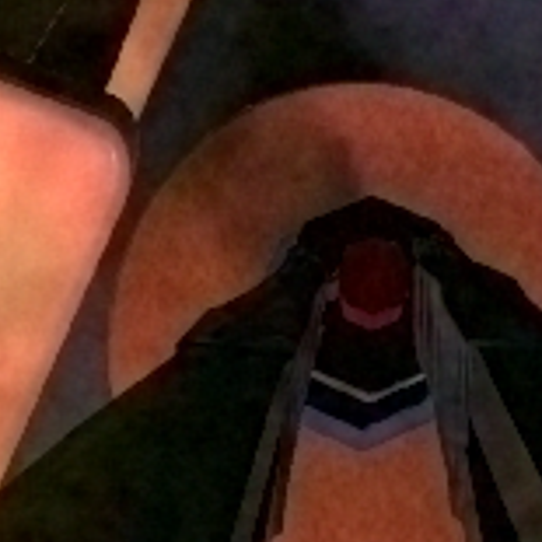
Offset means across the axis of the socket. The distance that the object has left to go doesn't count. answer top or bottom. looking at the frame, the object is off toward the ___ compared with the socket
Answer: top

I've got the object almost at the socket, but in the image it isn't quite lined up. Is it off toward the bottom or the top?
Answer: top

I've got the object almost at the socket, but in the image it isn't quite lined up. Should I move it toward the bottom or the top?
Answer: bottom

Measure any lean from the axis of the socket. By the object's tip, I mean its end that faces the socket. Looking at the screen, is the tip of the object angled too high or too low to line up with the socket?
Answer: Too low
